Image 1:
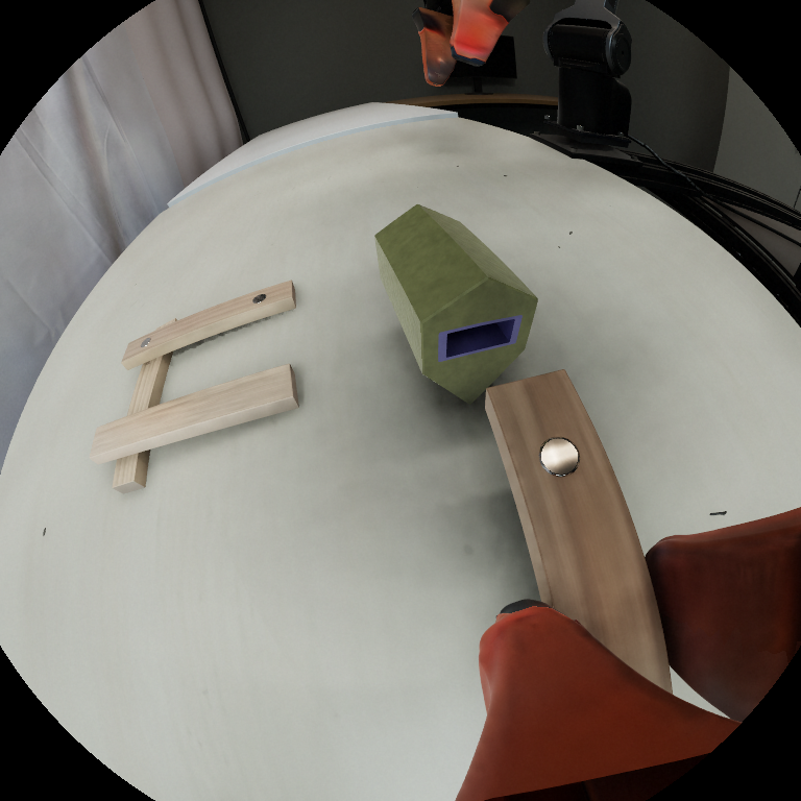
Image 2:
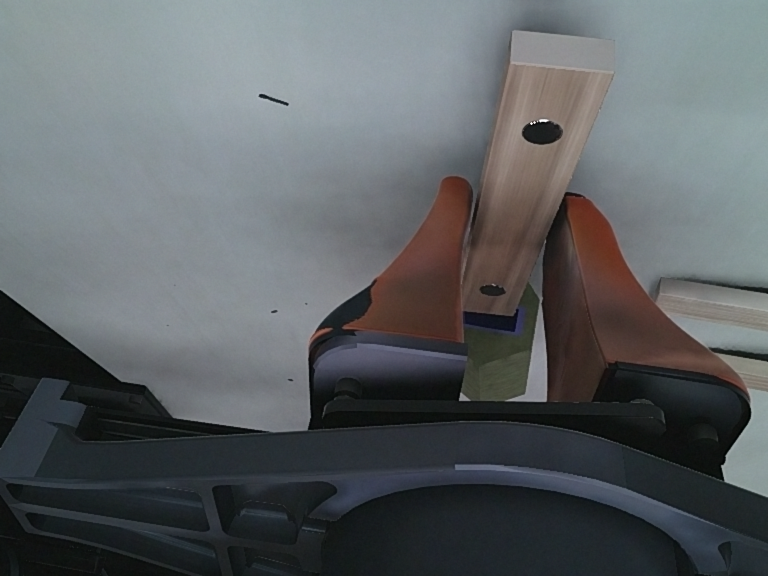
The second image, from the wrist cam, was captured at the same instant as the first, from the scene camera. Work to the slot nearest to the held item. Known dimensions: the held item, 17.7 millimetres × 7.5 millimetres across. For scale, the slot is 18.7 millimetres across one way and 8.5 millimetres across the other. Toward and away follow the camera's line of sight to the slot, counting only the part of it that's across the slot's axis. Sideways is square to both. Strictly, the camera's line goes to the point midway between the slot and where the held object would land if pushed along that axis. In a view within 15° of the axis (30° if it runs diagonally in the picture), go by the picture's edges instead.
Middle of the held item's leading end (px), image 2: (485,302)
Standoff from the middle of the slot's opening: 20.4 mm

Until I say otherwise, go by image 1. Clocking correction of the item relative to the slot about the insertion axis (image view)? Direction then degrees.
CW 6 deg
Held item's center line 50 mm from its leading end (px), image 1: (606,633)
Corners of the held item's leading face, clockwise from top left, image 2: (457,288), (514,295), (513,317), (455,310)
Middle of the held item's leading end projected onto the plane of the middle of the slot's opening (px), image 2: (485,327)
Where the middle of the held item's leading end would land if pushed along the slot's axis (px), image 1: (483,325)

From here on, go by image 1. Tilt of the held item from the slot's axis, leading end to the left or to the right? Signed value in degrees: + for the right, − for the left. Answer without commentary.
6
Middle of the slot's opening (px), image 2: (488,316)
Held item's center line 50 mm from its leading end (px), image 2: (509,223)
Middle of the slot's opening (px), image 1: (480,337)
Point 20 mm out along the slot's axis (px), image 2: (488,291)

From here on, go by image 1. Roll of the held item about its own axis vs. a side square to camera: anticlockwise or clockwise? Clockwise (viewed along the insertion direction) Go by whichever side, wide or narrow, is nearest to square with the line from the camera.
Clockwise
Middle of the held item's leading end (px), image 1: (524,387)
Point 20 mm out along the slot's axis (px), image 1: (518,398)

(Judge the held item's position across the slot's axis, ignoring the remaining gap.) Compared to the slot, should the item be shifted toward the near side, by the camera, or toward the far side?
Toward the far side, 3.5 mm.

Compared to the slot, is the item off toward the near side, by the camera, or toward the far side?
Toward the near side, 3.5 mm.
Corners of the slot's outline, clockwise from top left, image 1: (447,333), (515,318), (509,342), (446,357)
